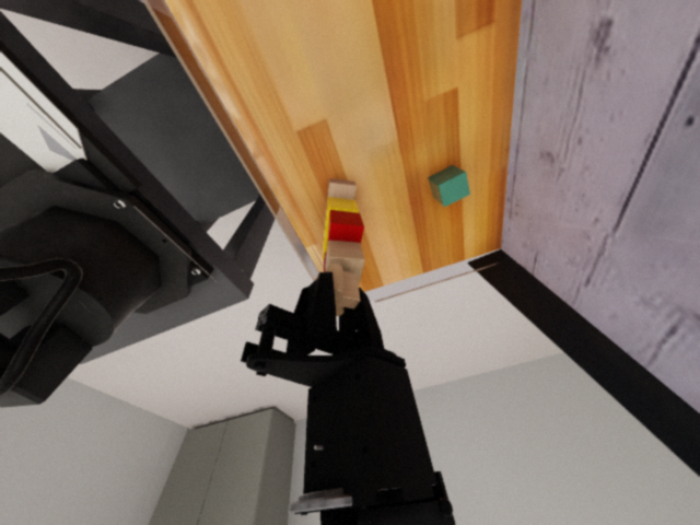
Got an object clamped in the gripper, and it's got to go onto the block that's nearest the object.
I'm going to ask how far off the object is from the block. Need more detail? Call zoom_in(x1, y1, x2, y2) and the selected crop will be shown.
zoom_in(300, 220, 410, 330)
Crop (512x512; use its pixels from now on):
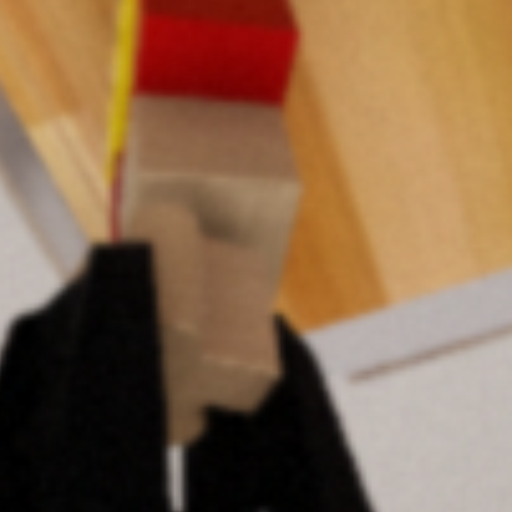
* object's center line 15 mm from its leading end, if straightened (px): (169, 328)
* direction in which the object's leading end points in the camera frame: [-0.07, -0.69, 0.72]
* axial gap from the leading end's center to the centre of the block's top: 8 mm

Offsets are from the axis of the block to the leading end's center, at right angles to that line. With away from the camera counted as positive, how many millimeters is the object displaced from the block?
-3 mm

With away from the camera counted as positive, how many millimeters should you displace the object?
3 mm
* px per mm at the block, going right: 5.6
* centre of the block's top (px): (209, 247)

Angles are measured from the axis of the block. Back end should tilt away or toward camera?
toward
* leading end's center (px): (165, 267)
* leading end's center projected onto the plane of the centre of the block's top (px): (163, 239)
